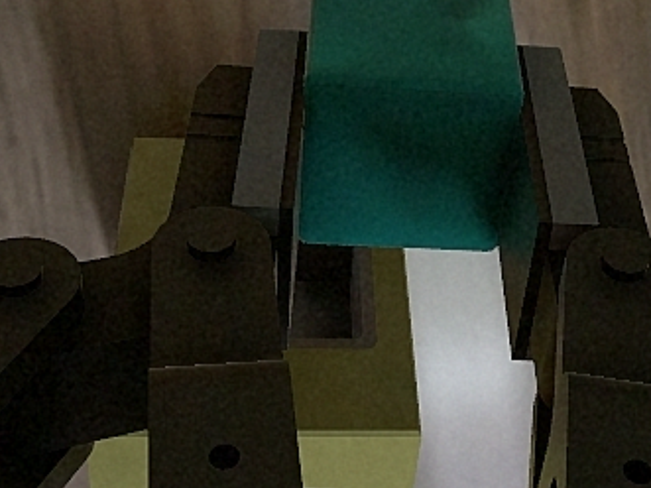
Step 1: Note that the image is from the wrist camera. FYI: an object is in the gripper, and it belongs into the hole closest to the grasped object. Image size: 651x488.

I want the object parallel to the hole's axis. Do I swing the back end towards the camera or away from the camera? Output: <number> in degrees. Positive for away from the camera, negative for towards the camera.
-1
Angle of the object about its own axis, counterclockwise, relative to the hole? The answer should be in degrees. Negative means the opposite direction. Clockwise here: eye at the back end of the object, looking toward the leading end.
-3
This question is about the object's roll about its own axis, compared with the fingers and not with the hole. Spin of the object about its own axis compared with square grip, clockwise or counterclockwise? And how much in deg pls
0°
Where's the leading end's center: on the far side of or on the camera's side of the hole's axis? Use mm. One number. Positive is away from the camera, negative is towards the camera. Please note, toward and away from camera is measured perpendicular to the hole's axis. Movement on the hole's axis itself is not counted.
-8.5
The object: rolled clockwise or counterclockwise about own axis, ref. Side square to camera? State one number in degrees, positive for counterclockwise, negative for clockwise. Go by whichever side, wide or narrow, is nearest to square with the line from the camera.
4
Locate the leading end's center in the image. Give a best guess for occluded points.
(397, 187)
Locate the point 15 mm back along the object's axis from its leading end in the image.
(406, 100)
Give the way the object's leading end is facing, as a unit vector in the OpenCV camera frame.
[-0.10, 0.79, 0.60]
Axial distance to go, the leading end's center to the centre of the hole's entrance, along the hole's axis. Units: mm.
26.5 mm
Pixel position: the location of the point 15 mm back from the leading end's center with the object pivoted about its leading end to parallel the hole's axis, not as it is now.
(407, 102)
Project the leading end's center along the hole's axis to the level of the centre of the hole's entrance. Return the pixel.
(380, 319)
